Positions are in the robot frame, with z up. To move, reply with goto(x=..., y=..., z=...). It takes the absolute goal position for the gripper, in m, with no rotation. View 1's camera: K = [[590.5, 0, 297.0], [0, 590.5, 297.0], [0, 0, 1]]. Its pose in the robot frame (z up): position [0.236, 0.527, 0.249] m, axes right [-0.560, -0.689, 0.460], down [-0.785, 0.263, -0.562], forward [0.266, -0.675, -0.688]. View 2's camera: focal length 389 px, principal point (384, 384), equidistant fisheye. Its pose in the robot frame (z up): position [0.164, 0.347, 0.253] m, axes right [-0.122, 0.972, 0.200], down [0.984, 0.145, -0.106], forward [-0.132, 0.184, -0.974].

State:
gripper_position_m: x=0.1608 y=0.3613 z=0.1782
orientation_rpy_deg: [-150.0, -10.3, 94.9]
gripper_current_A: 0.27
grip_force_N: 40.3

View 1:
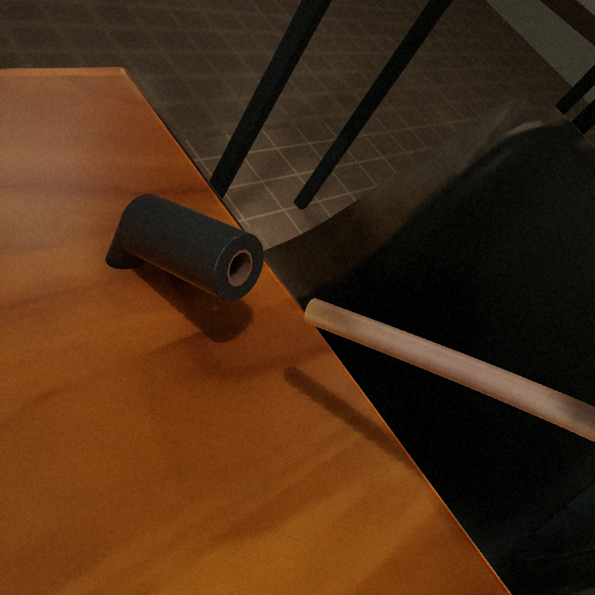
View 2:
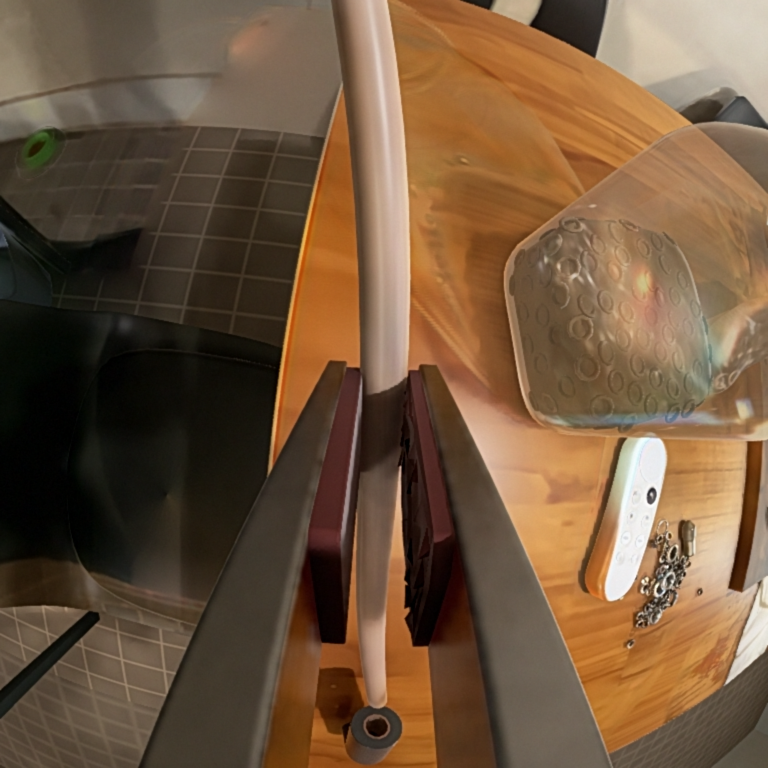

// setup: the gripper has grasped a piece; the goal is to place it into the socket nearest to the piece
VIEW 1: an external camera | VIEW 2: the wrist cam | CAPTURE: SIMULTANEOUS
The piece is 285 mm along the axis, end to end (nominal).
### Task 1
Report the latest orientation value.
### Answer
[-150.0, -10.3, 94.9]
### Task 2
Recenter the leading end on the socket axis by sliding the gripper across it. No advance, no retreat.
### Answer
goto(x=0.1634, y=0.3640, z=0.1829)
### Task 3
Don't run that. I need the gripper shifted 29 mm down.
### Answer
goto(x=0.1608, y=0.3613, z=0.1492)
